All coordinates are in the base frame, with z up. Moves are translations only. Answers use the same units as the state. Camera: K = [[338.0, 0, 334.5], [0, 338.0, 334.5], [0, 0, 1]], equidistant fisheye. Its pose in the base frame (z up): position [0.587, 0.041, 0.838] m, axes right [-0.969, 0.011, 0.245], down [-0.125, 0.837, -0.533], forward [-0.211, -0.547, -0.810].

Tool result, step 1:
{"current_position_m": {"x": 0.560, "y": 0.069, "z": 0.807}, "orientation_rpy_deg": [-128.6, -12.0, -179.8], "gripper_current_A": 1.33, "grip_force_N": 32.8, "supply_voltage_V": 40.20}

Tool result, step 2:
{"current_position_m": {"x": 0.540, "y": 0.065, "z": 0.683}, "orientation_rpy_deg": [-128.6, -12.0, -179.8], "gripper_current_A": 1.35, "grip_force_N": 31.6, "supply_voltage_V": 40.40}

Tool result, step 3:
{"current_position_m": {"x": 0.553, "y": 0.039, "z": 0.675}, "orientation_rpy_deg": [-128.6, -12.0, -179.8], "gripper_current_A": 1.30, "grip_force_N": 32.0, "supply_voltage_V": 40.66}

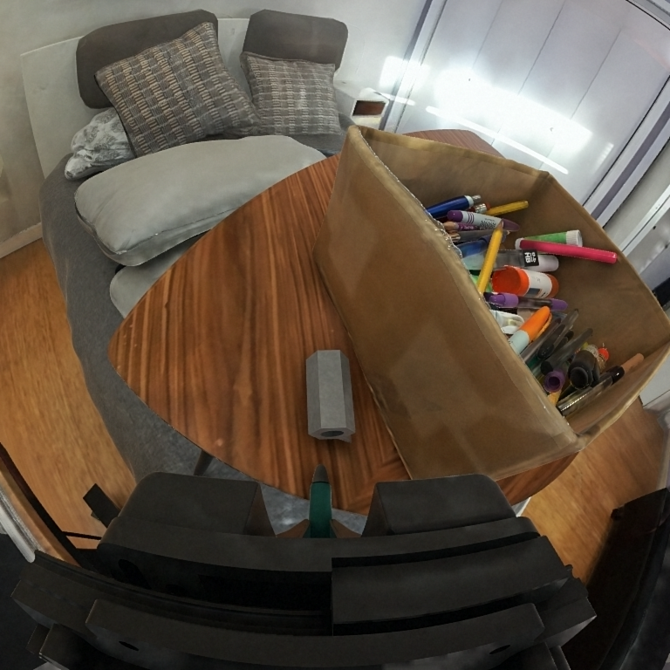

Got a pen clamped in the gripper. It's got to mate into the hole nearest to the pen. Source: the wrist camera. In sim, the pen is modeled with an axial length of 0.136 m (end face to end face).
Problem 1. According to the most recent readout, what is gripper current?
1.30 A
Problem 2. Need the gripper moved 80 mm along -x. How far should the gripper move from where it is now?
{"x": -0.080, "y": 0.000, "z": 0.000}
